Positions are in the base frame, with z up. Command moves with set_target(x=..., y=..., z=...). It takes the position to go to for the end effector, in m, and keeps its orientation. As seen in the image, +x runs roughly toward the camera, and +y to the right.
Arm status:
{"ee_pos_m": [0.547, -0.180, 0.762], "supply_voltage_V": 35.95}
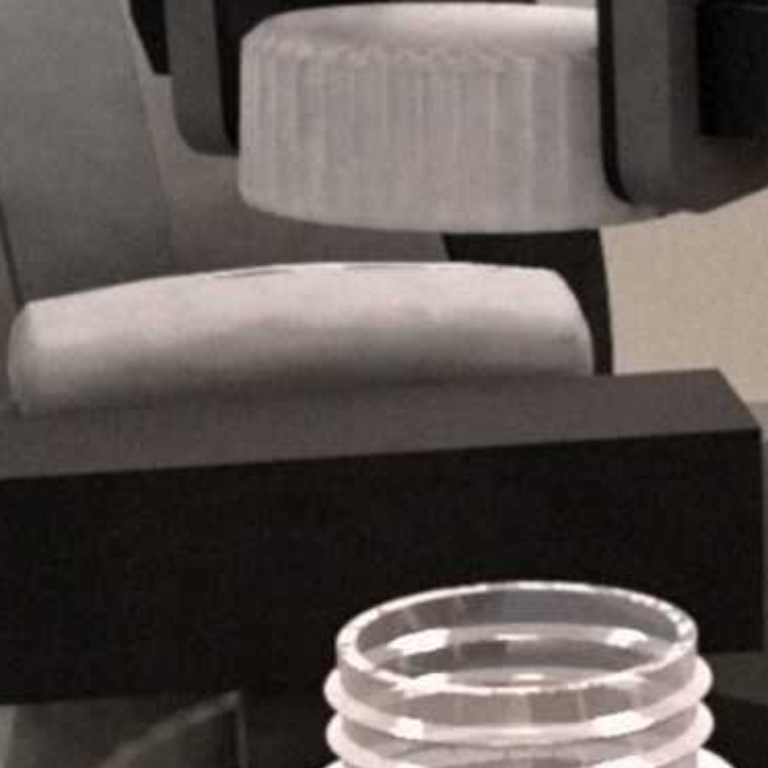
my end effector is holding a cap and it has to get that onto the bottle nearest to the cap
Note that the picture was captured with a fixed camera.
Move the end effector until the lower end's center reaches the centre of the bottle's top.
set_target(x=0.542, y=-0.177, z=0.723)
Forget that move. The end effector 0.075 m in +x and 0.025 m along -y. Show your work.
Now at [0.547, -0.180, 0.762]
Move by [0.075, -0.025, 0.000]
x: 0.547 + 0.075 = 0.622
y: -0.180 - 0.025 = -0.205
z: 0.762 + 0.000 = 0.762
=> set_target(x=0.622, y=-0.205, z=0.762)
